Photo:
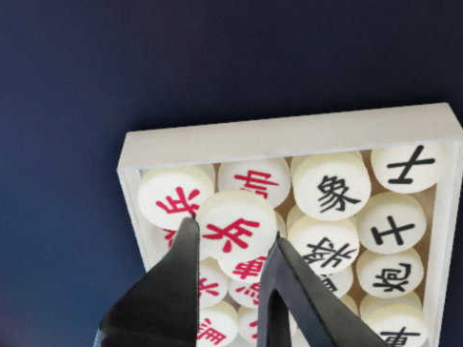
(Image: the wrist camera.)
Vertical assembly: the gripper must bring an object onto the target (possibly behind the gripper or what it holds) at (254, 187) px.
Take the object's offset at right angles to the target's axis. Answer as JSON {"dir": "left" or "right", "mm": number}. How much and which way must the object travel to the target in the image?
{"dir": "right", "mm": 6.7}

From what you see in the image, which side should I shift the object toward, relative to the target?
The right

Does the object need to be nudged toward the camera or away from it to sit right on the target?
Away from it

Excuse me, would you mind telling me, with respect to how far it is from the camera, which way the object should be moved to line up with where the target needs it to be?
Farther from the camera
